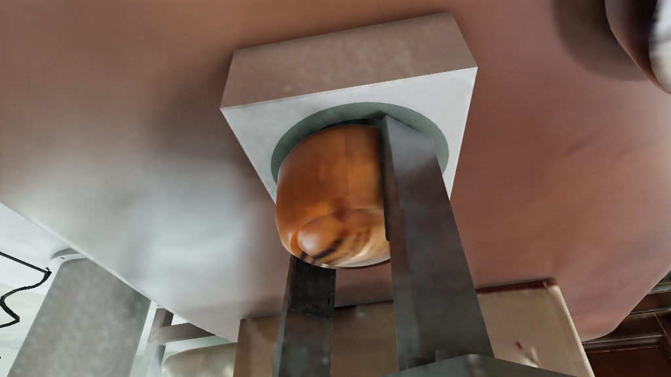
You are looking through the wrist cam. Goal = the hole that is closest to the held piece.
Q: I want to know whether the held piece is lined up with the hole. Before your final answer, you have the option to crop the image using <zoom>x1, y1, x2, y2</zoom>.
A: <zoom>170, 20, 510, 360</zoom>
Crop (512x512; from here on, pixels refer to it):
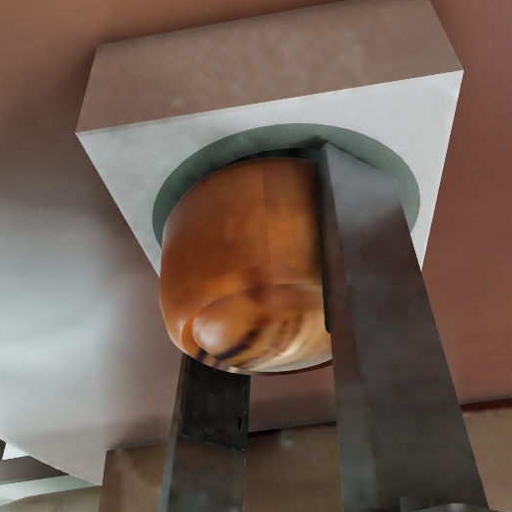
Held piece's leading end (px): (269, 229)
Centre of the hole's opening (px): (285, 228)
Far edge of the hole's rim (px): (289, 284)
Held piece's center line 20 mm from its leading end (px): (274, 280)
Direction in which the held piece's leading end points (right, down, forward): [-0.05, -0.80, 0.59]
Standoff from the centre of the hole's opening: 0.5 mm
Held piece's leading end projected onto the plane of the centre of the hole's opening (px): (269, 227)
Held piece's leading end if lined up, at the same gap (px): (285, 229)
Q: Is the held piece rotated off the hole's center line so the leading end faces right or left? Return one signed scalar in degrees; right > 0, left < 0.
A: -1
